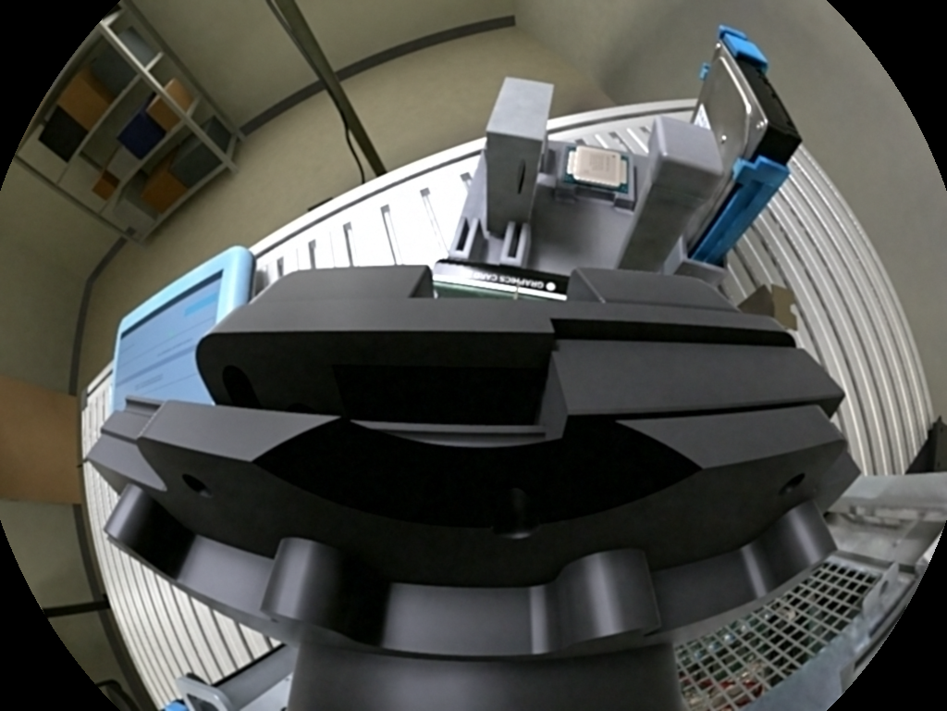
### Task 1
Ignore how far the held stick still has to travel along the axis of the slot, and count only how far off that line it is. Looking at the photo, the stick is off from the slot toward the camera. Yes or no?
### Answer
Yes

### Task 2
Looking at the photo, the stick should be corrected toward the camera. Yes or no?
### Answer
No

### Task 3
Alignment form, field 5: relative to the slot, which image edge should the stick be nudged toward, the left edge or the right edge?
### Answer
Left edge

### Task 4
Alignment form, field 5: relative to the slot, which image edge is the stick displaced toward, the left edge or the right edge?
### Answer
Right edge
